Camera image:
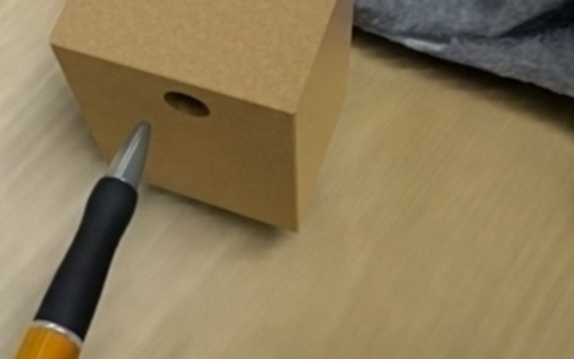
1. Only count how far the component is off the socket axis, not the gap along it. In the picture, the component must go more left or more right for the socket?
More right

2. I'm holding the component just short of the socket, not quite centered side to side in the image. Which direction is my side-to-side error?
Leftward.

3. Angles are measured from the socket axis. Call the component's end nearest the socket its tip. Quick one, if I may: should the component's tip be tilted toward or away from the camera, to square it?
Toward

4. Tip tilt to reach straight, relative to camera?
11° toward the camera.

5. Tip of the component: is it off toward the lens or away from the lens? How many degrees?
Away from the lens, 11°

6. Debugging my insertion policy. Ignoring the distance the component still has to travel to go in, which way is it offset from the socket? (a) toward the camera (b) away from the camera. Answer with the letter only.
b
